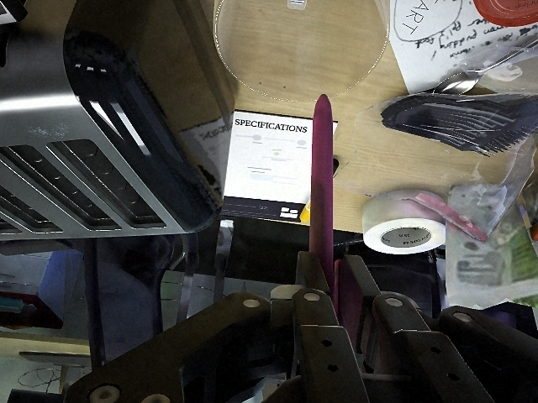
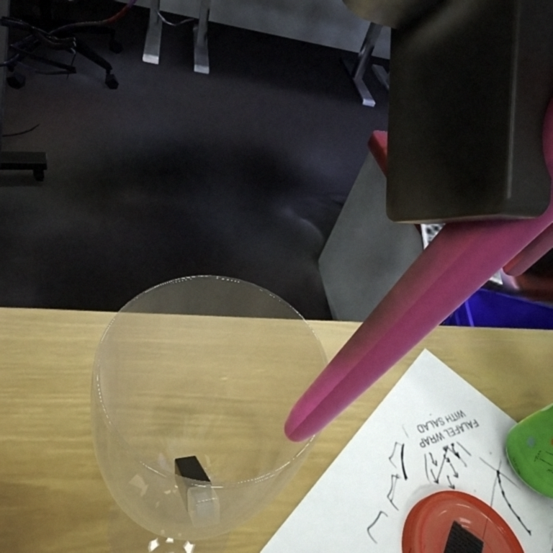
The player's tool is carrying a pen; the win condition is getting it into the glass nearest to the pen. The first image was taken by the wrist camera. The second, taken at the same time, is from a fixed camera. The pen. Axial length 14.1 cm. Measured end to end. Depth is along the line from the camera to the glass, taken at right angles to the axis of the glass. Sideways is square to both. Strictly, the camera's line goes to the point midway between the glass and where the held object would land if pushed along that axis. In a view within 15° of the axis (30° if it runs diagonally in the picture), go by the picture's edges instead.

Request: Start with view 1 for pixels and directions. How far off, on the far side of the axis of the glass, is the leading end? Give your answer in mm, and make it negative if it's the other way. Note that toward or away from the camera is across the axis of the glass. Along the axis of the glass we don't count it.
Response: 30
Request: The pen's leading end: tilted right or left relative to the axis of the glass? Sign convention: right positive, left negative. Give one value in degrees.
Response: 1
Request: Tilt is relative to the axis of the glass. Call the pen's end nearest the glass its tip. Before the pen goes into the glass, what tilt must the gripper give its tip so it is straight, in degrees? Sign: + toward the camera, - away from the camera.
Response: -5°
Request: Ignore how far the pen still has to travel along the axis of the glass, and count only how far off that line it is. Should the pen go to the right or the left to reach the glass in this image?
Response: The left
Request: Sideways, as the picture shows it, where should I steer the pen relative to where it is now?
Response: Further left
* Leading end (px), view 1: x=323, y=94
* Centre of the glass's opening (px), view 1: x=300, y=41
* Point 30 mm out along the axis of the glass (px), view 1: x=298, y=89
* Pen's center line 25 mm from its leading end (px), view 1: x=323, y=135
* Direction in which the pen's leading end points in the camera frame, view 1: [0.07, -0.90, 0.42]
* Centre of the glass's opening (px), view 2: x=220, y=363
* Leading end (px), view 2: x=290, y=436
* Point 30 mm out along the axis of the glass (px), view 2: x=238, y=308
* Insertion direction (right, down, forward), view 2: [-0.25, 0.66, 0.71]
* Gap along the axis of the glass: 3 mm
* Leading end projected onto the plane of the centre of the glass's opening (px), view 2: x=287, y=440
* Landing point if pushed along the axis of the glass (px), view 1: x=323, y=90
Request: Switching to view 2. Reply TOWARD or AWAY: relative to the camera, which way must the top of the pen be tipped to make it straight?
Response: AWAY
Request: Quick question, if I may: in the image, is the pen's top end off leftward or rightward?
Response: It is off 3° rightward.
